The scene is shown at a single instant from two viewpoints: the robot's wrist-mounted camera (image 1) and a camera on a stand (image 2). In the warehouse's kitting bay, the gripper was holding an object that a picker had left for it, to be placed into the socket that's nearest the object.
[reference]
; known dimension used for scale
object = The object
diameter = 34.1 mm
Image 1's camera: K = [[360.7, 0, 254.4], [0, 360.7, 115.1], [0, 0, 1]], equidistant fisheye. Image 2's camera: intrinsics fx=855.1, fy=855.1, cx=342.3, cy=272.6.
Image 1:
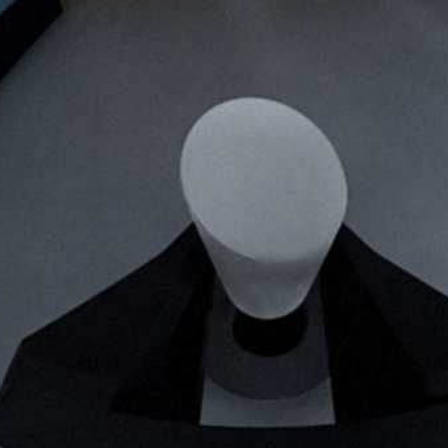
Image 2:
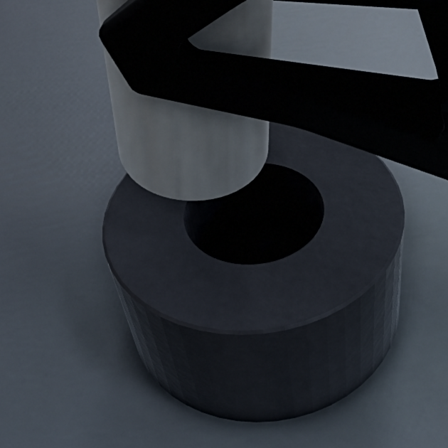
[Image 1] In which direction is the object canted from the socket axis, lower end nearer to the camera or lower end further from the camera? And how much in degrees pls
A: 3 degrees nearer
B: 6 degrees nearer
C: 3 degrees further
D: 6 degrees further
D

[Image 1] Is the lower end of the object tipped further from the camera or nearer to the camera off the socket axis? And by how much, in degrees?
further, 6 degrees

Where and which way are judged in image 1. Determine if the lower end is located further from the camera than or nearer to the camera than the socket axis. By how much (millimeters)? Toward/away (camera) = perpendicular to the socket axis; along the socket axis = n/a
further, 12 mm

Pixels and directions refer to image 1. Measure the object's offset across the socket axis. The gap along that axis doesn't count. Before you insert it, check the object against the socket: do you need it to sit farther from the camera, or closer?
Closer
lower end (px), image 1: (267, 278)
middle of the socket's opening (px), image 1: (268, 318)
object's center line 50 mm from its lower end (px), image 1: (267, 235)
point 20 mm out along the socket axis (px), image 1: (268, 306)
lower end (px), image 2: (194, 151)
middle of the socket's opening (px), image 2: (254, 211)
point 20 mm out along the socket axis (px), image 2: (246, 150)
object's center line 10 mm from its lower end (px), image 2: (192, 117)
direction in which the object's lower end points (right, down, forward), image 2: [-0.09, 0.64, 0.76]
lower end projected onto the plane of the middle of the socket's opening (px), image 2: (205, 208)
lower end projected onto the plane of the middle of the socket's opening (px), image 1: (267, 292)

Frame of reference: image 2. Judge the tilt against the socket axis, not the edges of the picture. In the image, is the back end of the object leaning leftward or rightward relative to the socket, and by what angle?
Rightward, 6°
